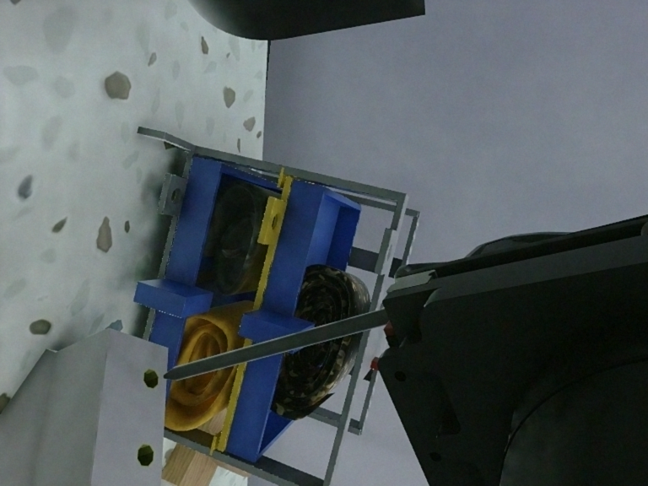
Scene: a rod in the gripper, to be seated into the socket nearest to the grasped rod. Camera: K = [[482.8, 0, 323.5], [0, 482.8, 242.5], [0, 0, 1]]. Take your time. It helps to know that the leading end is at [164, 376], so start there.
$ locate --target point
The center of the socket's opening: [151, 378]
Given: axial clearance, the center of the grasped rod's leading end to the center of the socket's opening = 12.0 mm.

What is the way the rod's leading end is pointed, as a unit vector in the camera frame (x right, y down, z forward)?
[-0.87, 0.31, 0.38]
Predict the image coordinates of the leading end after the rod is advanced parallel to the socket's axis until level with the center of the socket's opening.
[146, 383]
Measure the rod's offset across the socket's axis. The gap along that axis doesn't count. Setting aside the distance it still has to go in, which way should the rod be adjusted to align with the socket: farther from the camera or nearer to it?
Farther
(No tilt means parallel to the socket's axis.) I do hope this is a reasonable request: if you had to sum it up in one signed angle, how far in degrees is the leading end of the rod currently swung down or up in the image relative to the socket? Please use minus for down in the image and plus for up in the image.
+4°
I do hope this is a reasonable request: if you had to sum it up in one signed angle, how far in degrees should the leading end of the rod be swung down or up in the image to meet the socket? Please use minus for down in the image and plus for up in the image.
-4°
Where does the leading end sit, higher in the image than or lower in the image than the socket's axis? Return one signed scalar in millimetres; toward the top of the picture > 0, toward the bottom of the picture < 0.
-1
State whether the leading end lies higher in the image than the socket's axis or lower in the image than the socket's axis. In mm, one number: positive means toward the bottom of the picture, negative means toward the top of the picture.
1
